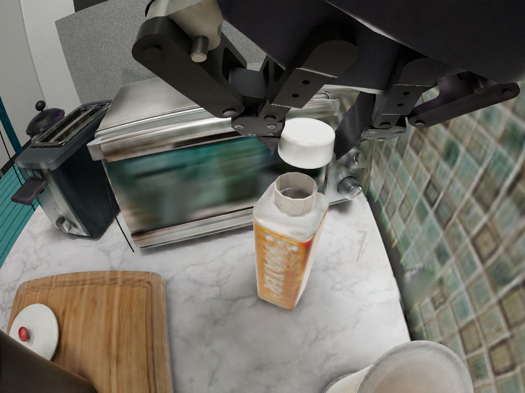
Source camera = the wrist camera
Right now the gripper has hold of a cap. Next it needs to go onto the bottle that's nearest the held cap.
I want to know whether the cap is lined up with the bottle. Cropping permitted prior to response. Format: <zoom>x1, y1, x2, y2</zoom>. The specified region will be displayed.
<zoom>230, 100, 360, 230</zoom>
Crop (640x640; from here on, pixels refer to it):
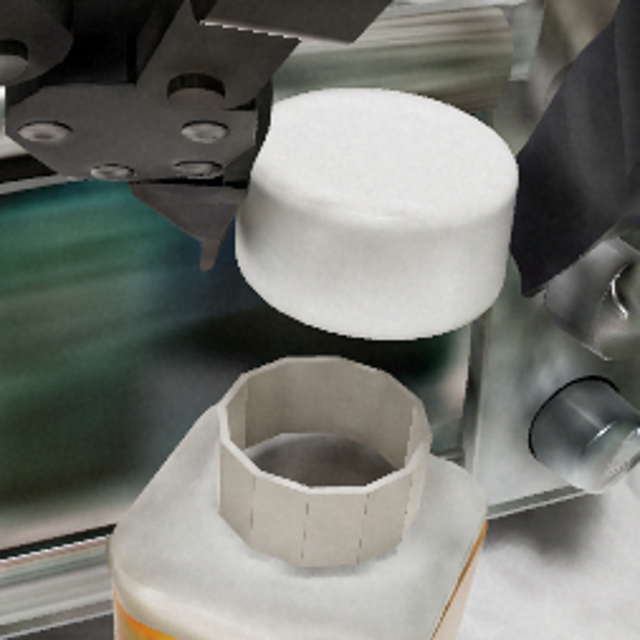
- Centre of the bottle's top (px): (324, 421)
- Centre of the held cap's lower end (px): (369, 262)
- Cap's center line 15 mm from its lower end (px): (379, 179)
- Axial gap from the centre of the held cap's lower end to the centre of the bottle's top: 31.9 mm
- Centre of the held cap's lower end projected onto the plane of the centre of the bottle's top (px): (351, 418)
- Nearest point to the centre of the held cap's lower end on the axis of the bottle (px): (340, 265)
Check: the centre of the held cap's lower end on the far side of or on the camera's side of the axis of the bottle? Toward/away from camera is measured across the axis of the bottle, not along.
Far side
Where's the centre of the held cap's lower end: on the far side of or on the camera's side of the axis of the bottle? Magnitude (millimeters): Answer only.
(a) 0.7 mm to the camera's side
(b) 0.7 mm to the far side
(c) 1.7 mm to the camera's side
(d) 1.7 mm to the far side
d
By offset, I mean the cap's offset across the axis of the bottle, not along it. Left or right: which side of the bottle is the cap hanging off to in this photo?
right
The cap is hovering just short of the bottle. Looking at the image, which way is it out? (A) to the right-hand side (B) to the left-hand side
A
